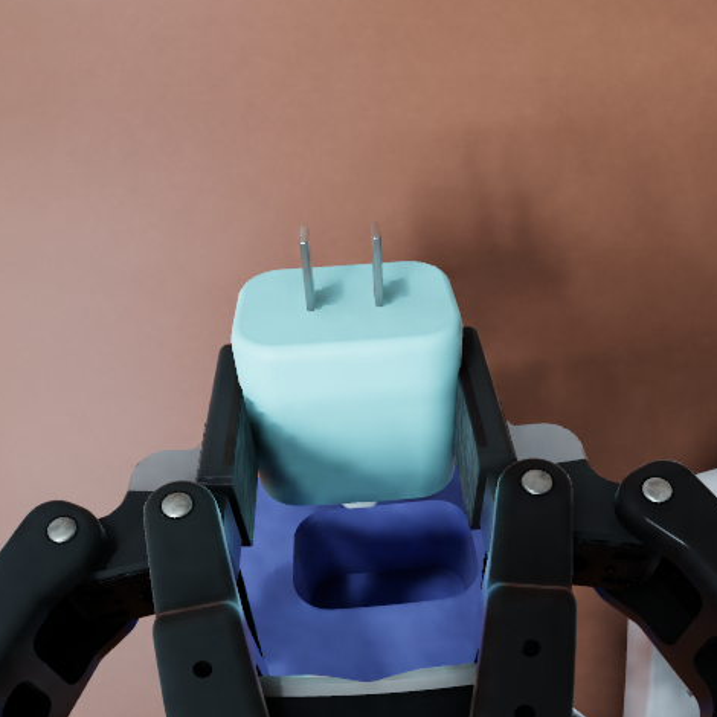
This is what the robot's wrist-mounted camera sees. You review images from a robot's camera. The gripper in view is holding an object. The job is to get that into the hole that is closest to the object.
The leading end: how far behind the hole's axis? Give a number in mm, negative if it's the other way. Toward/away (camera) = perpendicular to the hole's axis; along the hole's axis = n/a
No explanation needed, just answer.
9.2
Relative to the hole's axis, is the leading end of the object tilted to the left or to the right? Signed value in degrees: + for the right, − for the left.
-1
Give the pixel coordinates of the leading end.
(359, 501)
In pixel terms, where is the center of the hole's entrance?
(383, 552)
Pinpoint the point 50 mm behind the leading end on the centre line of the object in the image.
(347, 341)
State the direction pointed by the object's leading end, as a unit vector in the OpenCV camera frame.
[0.05, 0.91, 0.41]
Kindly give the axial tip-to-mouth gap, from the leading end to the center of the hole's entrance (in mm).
10.2 mm
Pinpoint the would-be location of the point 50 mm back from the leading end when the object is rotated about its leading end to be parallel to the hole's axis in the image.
(341, 342)
